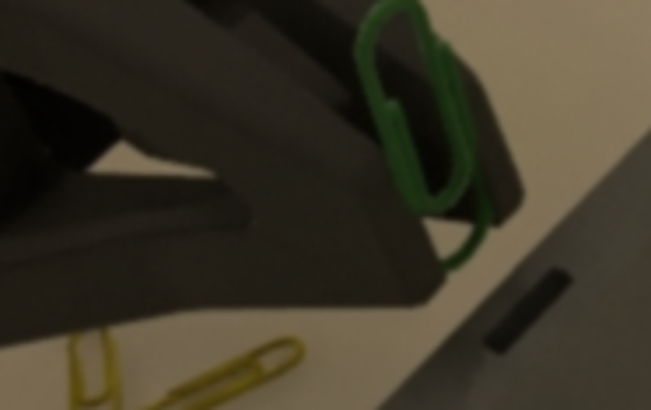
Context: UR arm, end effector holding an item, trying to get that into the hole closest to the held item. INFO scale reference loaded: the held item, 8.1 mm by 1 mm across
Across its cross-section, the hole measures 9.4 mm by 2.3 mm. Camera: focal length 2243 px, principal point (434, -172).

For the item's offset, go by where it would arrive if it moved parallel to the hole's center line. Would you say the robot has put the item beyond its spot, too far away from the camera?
Yes
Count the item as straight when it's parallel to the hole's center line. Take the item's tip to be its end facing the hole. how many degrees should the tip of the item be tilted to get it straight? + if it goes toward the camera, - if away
-2°
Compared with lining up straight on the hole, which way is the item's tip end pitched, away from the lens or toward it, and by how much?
Toward the lens, 2°
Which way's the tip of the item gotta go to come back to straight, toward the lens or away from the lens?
Away
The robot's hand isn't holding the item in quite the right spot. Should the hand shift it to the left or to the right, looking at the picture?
It should shift it to the right.
